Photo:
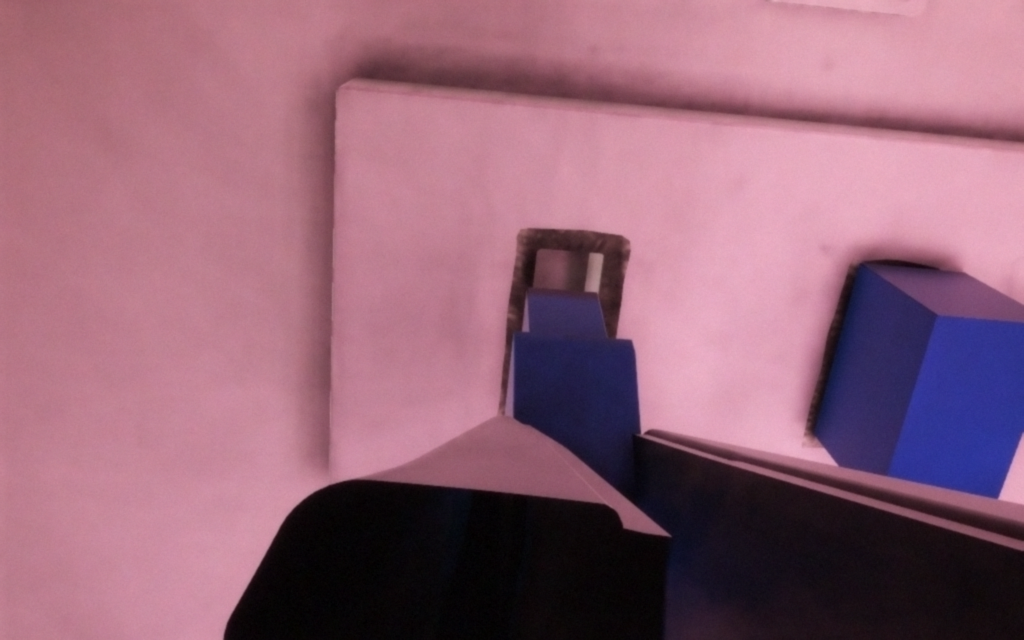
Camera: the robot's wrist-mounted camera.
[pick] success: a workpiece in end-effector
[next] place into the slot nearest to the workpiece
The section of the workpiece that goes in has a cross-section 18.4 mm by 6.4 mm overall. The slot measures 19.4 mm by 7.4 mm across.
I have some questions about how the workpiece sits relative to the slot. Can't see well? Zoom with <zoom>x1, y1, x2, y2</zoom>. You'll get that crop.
<zoom>290, 130, 680, 520</zoom>
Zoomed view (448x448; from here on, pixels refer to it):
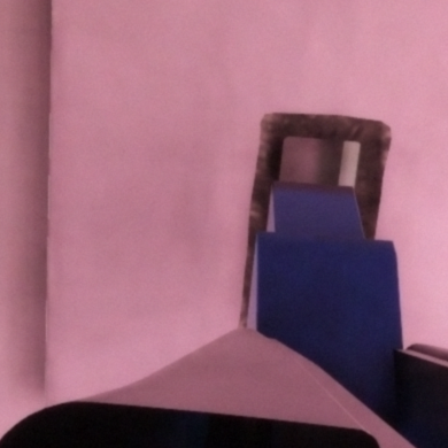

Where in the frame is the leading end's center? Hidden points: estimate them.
(299, 281)

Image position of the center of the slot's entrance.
(310, 235)

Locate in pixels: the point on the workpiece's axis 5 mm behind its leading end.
(302, 316)

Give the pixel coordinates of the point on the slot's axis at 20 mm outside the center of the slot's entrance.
(335, 336)

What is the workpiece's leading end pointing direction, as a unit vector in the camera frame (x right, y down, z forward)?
[-0.01, -0.49, 0.87]

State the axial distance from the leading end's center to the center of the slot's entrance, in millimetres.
11.7 mm

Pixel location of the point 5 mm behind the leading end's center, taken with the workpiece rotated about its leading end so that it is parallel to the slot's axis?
(304, 308)

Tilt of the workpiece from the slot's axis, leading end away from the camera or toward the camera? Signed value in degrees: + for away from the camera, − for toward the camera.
-8

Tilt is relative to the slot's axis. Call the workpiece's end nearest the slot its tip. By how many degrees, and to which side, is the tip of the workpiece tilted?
3° to the right

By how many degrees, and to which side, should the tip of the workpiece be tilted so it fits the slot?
3° to the left

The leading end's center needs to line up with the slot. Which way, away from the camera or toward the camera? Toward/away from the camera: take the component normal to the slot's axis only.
Away

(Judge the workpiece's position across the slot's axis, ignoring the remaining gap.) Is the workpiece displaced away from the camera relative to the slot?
No

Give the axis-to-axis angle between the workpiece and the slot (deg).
8°
